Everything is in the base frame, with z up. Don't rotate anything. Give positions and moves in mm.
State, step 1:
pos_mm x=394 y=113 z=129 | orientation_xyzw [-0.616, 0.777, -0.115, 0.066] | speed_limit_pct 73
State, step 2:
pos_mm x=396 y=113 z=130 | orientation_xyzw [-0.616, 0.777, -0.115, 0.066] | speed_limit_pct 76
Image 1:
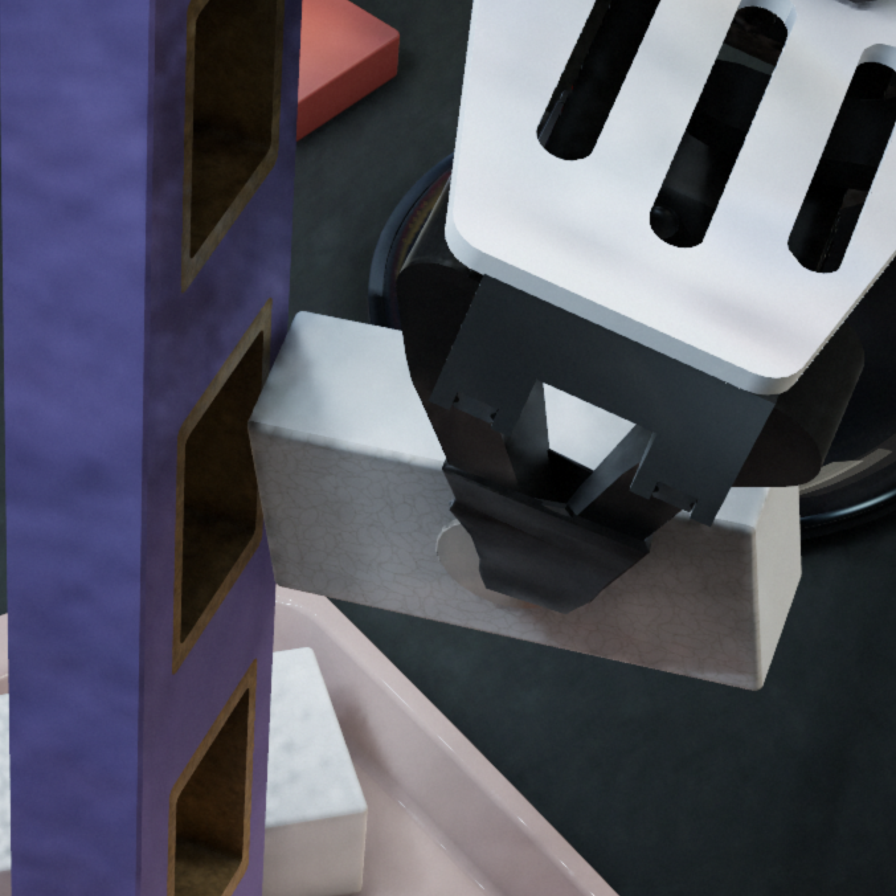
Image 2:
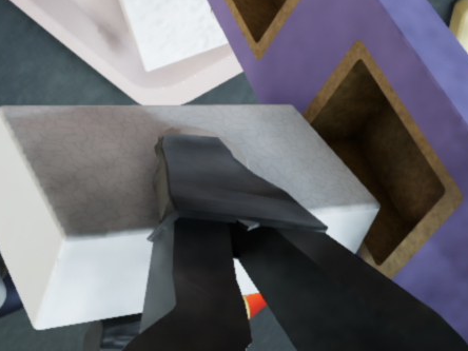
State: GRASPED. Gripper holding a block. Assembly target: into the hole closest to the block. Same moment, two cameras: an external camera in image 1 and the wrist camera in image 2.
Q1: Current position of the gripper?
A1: x=396 y=113 z=130

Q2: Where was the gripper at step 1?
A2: x=394 y=113 z=129
